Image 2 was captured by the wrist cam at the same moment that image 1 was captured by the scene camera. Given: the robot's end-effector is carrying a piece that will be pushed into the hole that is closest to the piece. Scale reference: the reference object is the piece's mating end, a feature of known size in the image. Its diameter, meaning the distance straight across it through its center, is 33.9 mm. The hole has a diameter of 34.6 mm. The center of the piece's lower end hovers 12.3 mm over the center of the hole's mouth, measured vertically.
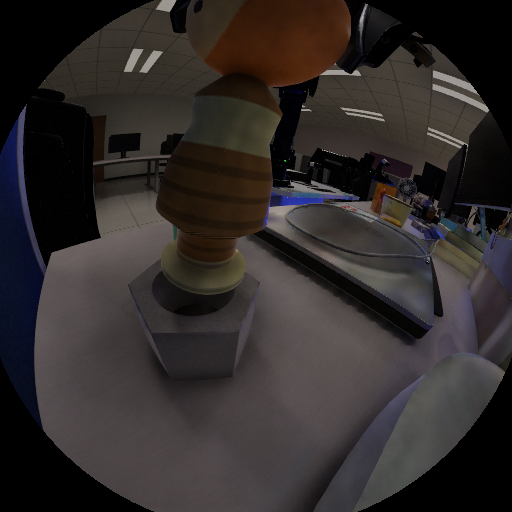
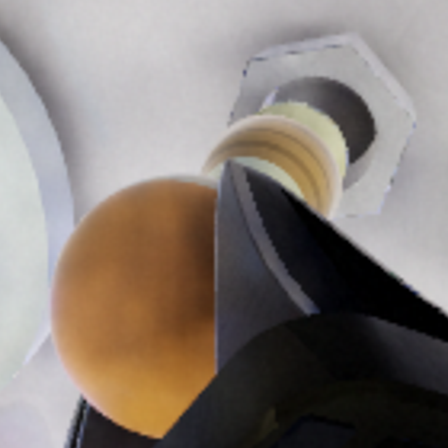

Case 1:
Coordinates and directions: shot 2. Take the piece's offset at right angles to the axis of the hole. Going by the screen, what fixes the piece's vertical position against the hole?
Bring it higher

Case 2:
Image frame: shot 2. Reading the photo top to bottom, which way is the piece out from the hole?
Toward the bottom

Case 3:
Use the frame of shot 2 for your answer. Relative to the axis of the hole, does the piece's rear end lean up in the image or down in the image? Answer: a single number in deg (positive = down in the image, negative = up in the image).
4

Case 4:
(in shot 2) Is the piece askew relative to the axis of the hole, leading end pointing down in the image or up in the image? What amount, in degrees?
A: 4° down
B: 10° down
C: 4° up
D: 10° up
C

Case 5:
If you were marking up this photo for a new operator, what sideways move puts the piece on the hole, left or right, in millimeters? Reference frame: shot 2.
Right, 5.0 mm

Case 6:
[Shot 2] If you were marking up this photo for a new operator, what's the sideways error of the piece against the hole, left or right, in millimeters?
Left, 5.0 mm
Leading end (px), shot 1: x=203, y=263
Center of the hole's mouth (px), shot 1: x=193, y=283
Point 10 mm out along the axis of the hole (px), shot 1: x=192, y=263
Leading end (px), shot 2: x=291, y=155
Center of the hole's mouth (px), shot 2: x=315, y=137
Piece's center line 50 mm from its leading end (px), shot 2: x=236, y=230
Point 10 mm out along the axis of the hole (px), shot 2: x=311, y=145
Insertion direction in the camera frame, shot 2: [0.19, -0.39, 0.90]
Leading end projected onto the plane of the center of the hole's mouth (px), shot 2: x=297, y=145
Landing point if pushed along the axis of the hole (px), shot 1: x=203, y=289

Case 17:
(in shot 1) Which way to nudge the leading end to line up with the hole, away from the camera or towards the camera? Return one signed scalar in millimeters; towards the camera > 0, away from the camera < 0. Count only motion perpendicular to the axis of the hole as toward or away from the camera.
-3.9
